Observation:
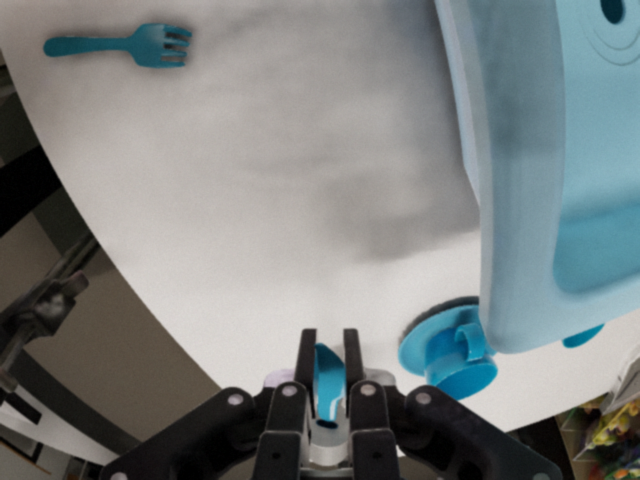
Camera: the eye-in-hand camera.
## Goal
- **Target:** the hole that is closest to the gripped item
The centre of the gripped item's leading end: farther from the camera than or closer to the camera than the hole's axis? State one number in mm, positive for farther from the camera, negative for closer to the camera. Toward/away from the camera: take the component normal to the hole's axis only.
+2
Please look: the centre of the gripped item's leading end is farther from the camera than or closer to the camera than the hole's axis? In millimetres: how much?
farther, 2 mm
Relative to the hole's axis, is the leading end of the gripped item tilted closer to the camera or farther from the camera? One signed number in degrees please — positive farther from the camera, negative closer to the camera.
+7
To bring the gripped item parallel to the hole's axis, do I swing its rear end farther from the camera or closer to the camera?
farther
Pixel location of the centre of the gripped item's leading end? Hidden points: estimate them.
[327, 419]
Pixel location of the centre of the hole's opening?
[326, 424]
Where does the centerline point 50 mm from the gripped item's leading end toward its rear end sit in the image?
[328, 394]
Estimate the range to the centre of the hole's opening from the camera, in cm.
23.3 cm
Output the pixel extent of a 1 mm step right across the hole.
1.5
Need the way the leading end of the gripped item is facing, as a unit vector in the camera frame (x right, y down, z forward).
[0.01, 0.75, 0.67]
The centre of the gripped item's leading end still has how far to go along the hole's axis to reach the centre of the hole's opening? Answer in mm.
4 mm
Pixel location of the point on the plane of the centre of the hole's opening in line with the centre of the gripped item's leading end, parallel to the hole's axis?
[327, 421]
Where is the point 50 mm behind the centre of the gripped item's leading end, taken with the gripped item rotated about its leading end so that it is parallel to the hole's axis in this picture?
[327, 384]
